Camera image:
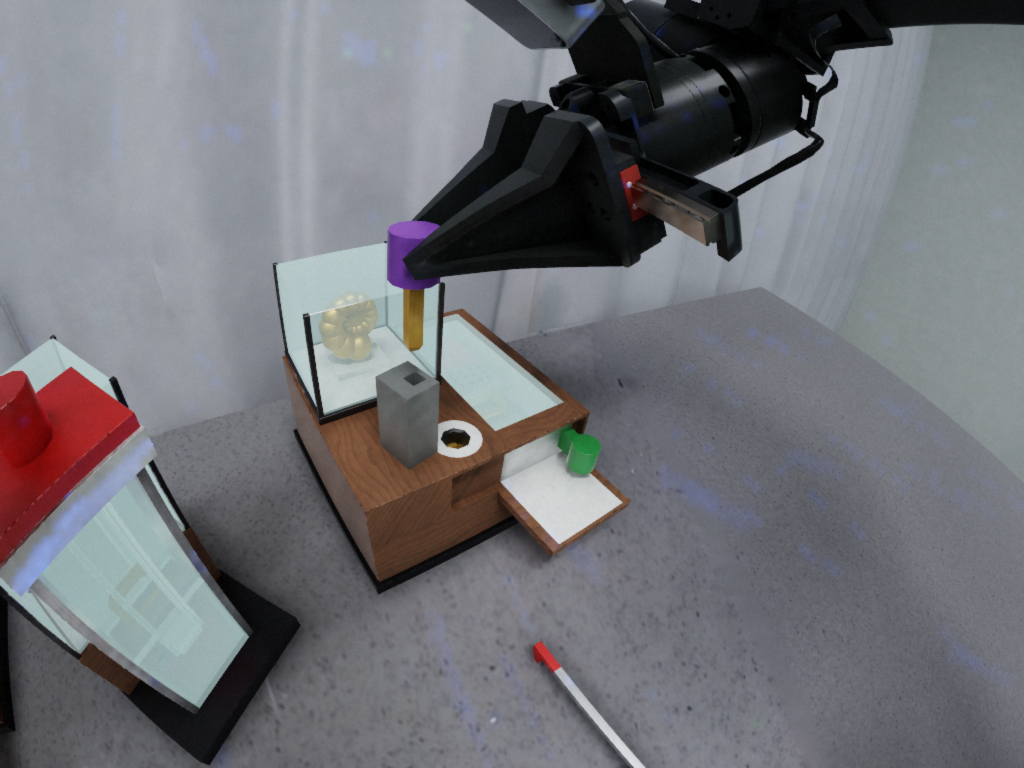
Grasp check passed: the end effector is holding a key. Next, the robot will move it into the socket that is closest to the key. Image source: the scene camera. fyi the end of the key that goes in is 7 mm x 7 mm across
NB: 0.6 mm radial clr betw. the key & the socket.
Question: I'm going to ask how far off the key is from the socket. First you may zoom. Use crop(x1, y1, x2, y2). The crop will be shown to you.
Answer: crop(340, 260, 480, 400)
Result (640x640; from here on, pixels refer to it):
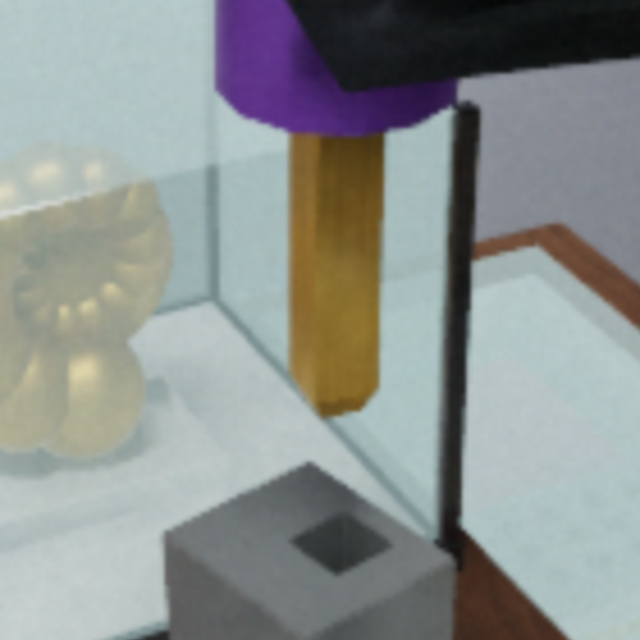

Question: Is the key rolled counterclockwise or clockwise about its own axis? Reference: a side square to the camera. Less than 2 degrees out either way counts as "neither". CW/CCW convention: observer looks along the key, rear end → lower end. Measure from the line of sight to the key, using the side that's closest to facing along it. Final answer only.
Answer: Counterclockwise

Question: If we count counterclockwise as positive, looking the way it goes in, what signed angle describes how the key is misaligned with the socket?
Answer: -17°

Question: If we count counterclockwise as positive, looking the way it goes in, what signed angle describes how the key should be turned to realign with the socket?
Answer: 17°
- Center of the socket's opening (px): (340, 543)
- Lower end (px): (333, 405)
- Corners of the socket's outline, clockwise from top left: (286, 540), (344, 510), (395, 545), (336, 576)
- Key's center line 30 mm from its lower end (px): (337, 134)
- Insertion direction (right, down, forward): [-0.12, 0.80, 0.59]
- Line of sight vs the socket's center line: 53 degrees
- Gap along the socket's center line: 17.0 mm
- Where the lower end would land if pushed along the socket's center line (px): (333, 542)
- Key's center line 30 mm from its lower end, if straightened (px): (337, 133)
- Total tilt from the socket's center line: 0 degrees
